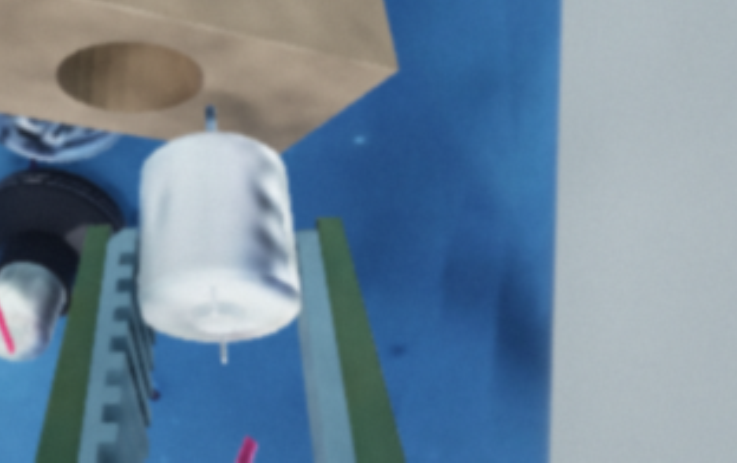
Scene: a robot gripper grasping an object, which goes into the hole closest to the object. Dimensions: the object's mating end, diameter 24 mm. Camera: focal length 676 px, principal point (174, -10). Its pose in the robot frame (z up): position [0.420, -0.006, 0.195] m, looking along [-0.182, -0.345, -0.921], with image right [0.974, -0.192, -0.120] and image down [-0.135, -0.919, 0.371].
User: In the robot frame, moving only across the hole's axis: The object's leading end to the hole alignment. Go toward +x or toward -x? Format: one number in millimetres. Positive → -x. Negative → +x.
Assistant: 13.2
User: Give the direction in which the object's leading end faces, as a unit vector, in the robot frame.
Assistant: [-0.03, 0.38, -0.93]
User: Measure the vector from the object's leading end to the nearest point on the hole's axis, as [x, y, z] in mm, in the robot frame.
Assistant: [-13.2, 5.7, 3.7]
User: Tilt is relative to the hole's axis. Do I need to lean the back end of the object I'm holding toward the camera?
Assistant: No.
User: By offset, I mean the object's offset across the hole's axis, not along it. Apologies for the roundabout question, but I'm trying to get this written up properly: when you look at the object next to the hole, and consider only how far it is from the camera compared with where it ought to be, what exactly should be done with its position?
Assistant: Move it closer to the camera
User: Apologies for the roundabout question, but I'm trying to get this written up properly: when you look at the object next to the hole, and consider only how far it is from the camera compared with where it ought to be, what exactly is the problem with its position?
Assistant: It's too far from the camera
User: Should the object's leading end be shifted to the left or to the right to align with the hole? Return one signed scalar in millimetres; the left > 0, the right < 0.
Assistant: 14.4
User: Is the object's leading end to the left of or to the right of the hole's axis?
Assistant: right
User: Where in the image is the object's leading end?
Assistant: (210, 108)
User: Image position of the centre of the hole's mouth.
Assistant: (130, 80)
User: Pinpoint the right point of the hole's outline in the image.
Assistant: (204, 80)
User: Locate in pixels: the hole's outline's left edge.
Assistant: (56, 80)
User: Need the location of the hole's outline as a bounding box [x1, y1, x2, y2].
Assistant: [55, 41, 204, 112]
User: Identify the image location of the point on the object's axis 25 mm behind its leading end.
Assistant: (215, 239)
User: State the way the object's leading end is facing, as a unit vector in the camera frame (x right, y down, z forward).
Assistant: [0.01, -0.69, 0.73]
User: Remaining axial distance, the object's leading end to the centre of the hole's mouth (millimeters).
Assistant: 3.8 mm
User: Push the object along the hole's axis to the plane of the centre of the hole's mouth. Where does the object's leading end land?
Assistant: (209, 89)
